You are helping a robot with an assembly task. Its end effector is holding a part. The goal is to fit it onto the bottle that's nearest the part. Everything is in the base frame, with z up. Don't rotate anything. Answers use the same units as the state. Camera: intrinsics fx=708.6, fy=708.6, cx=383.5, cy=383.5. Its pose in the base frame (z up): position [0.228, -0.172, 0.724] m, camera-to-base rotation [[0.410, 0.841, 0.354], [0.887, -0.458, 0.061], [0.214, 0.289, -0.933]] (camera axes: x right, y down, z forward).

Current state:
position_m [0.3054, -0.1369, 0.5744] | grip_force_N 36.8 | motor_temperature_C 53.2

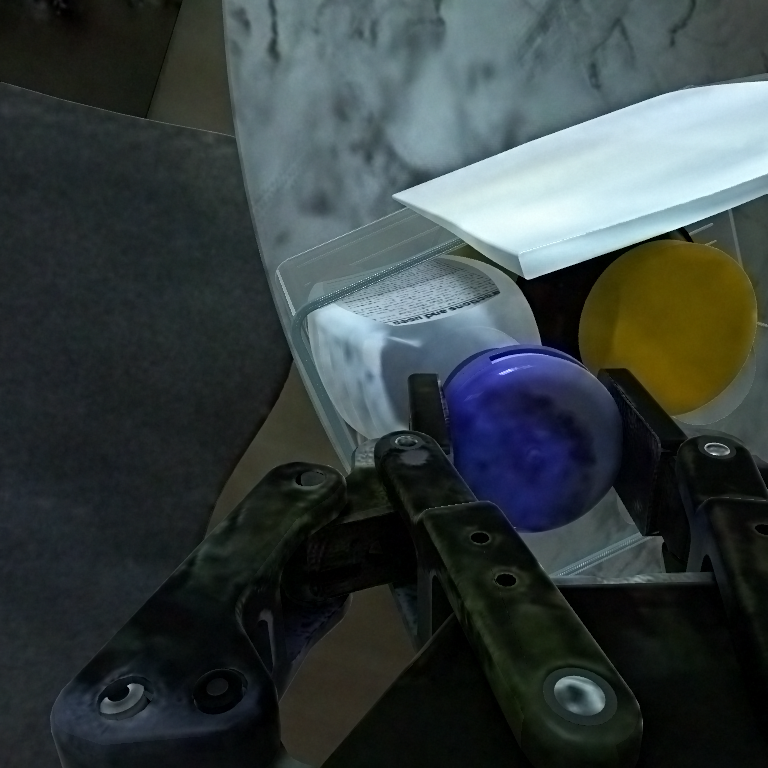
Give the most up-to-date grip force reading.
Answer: 36.8 N
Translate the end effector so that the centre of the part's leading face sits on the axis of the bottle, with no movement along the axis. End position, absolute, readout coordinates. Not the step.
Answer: [0.3056, -0.1371, 0.5744]
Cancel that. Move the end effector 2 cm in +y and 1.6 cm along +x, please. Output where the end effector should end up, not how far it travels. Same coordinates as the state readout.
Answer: [0.3214, -0.1169, 0.5744]
